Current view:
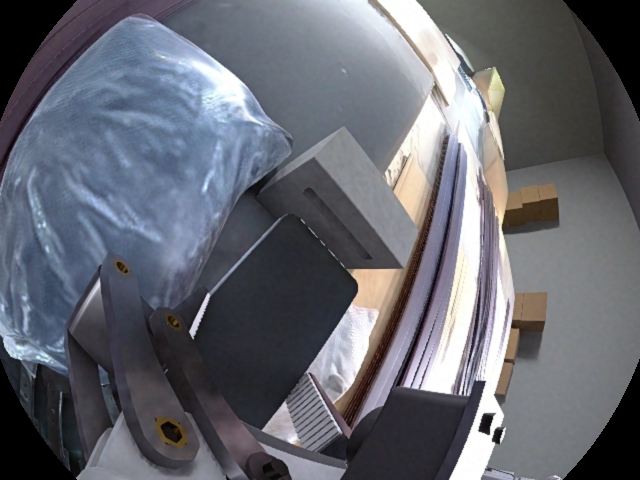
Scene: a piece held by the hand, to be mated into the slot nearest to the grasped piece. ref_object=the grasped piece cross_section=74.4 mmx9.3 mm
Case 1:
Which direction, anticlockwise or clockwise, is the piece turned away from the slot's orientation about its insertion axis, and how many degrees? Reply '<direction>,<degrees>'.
anticlockwise,7
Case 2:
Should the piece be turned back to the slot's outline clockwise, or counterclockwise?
clockwise
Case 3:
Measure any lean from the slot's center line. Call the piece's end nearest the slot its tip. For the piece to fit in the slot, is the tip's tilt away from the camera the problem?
Yes
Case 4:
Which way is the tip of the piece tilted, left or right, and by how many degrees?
Right, 5 degrees
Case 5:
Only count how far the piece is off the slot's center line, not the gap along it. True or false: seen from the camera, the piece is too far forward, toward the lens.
True
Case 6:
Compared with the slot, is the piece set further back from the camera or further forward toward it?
Further forward
